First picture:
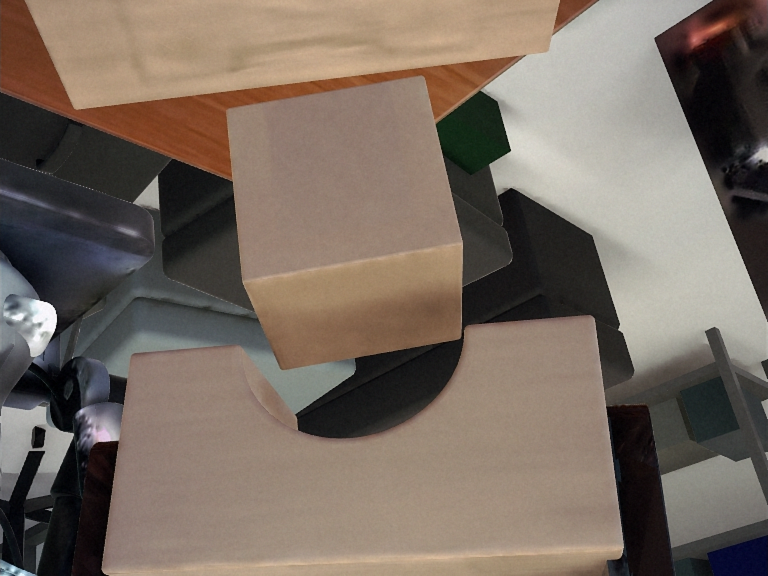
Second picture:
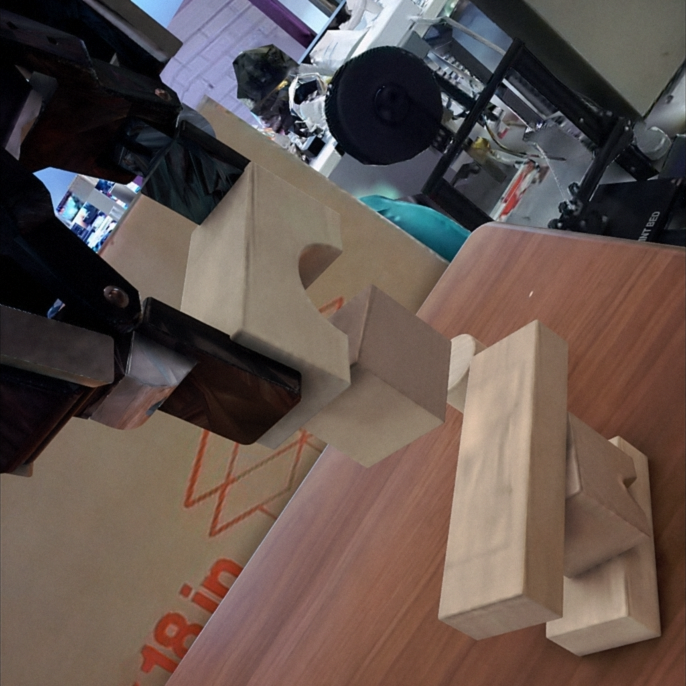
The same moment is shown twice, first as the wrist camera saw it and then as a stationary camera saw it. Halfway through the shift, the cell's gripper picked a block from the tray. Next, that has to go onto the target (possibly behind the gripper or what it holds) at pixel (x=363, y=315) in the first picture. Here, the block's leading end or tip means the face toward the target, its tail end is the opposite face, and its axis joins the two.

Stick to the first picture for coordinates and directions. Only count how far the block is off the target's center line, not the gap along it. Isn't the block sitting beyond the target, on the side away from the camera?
Yes
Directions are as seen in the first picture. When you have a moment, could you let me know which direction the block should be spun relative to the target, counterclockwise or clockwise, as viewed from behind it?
Clockwise
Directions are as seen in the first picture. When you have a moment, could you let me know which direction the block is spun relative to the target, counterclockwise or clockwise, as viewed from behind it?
Counterclockwise
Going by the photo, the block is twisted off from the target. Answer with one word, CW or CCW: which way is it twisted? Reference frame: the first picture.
CCW
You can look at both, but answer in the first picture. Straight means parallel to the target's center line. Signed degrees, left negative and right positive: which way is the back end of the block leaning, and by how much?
-9°
